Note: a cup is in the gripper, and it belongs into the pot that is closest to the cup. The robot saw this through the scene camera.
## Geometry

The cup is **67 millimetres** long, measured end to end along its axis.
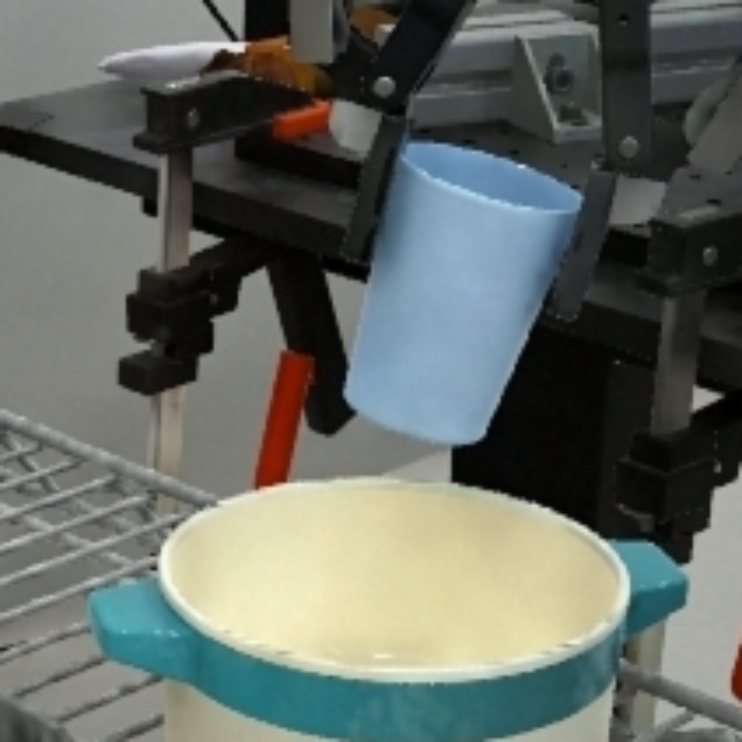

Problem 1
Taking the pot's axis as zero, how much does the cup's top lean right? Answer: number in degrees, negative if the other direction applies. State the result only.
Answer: 14

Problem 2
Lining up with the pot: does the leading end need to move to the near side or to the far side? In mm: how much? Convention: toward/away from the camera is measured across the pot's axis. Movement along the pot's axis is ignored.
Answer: Can't tell exactly from this view: probably between 14.0 mm to the near side and 4.0 mm to the near side. I'd look again from closer, or from another side.
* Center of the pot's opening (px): (392, 566)
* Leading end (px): (412, 416)
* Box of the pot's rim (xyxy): [167, 479, 619, 668]
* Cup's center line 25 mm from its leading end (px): (441, 328)
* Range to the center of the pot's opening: 67.1 cm
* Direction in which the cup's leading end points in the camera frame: [-0.24, 0.89, 0.38]
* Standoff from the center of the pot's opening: 40.6 mm
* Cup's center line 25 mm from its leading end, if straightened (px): (417, 325)
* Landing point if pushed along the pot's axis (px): (404, 557)
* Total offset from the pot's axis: 6.7 mm
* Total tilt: 14 degrees
